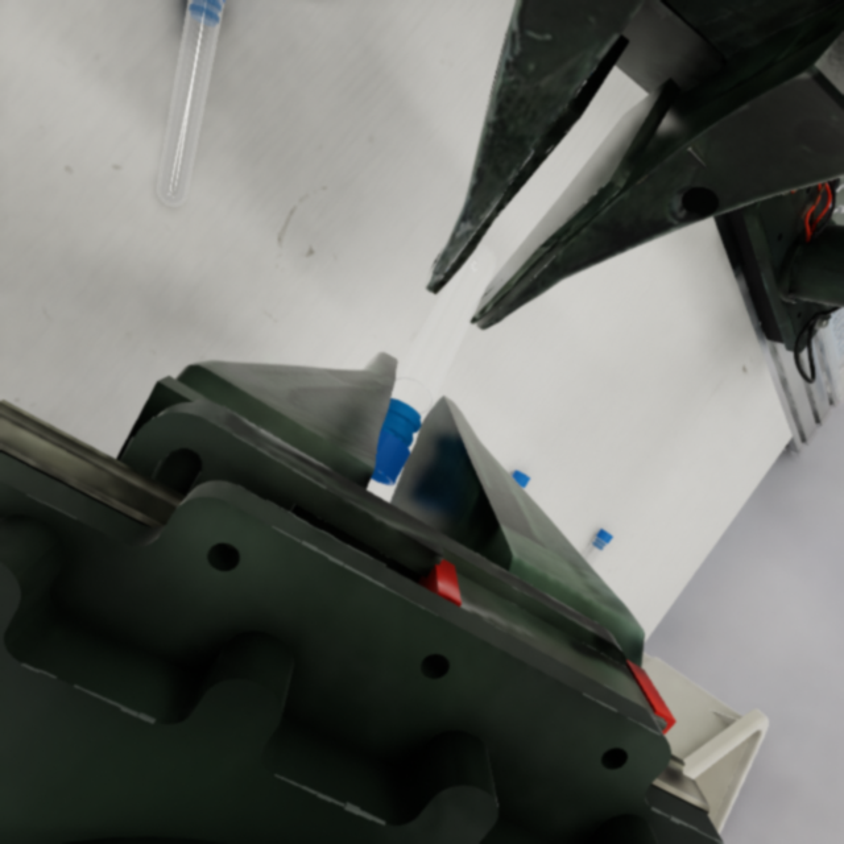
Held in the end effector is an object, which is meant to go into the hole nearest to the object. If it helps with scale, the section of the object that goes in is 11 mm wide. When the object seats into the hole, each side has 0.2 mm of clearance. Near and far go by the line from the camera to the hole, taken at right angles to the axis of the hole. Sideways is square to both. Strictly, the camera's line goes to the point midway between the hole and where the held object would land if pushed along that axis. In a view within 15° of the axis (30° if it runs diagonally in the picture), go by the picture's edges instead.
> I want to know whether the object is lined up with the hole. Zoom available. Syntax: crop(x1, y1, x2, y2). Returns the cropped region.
crop(320, 280, 540, 500)
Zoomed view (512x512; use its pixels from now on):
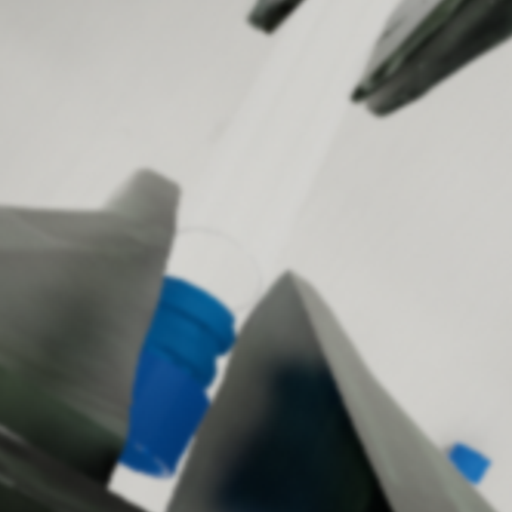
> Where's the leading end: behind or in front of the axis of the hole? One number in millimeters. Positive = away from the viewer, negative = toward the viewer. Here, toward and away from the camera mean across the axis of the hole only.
-8
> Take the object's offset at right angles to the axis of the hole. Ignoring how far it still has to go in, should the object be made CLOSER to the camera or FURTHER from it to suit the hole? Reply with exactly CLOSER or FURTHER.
FURTHER
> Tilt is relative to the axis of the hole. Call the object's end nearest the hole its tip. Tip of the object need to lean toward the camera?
No
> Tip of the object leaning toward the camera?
Yes
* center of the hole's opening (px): [209, 272]
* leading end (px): [193, 301]
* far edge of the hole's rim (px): [193, 303]
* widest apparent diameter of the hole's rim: 103 px
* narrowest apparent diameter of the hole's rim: 72 px
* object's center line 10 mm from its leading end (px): [145, 386]
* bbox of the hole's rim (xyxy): [160, 231, 259, 311]
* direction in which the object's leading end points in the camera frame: [0.45, -0.84, 0.31]
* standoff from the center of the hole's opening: 12 mm
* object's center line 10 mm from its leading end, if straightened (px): [157, 370]
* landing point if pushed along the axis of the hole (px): [232, 226]
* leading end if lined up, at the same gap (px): [171, 346]
